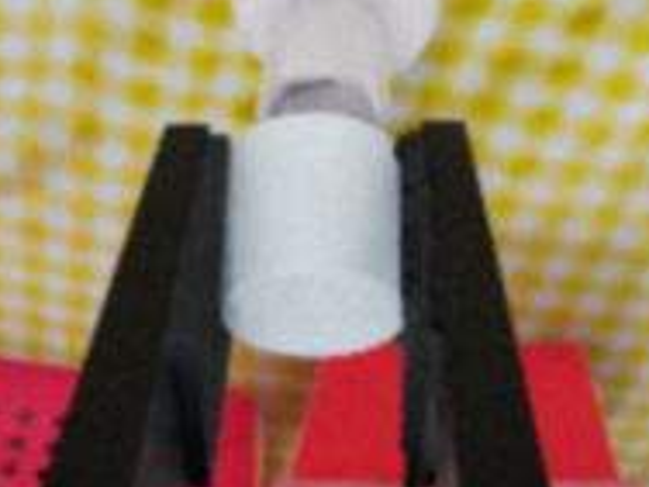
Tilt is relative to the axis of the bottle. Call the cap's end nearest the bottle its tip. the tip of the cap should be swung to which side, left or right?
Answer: right
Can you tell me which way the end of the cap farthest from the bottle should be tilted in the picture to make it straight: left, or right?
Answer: Left
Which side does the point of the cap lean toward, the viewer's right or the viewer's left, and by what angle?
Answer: The viewer's left, 5°
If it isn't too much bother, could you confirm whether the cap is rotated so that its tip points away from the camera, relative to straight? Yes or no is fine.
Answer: No
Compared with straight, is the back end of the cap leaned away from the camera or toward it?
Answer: Away from the camera
